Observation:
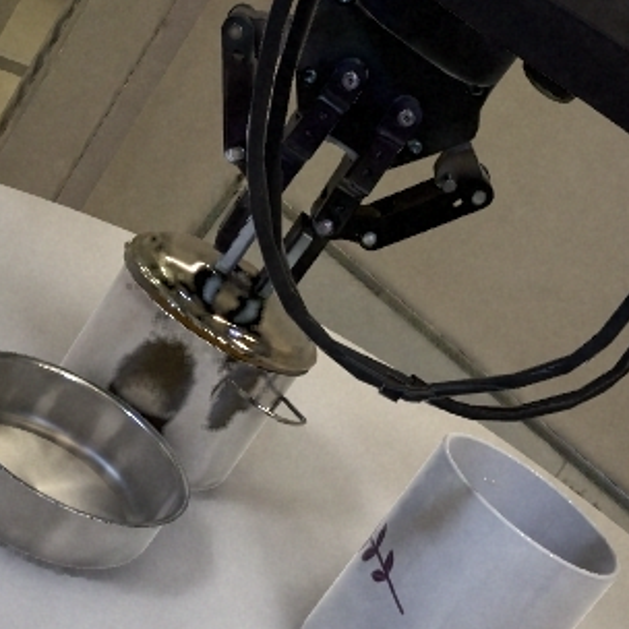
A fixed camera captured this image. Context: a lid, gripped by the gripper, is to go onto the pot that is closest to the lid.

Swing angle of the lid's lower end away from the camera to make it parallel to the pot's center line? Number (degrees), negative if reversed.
-2.1
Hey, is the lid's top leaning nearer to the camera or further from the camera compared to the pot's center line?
nearer
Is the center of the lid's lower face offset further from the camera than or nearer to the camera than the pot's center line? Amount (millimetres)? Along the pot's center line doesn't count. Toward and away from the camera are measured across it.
Hard to tell from this view: probably between 6 mm nearer and 7 mm further. I'd look again from closer, or from another side.
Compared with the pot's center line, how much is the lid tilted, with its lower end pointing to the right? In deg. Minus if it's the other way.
-1.0
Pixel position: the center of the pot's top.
[219, 308]
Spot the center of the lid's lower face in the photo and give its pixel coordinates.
[226, 299]
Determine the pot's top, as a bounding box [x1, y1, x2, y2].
[123, 244, 310, 376]
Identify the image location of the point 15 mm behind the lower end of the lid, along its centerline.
[245, 272]
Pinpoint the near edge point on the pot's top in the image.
[200, 337]
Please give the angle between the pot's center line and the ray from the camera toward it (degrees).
73.0°
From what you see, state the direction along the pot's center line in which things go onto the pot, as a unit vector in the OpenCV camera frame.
[-0.56, 0.79, 0.24]
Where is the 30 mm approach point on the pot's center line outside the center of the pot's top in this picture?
[257, 252]
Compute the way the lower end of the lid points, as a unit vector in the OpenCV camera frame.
[-0.57, 0.77, 0.27]
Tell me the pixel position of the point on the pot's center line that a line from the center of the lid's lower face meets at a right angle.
[225, 299]
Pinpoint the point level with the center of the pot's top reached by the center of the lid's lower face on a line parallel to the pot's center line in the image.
[220, 308]
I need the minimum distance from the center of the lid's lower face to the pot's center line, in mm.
0 mm
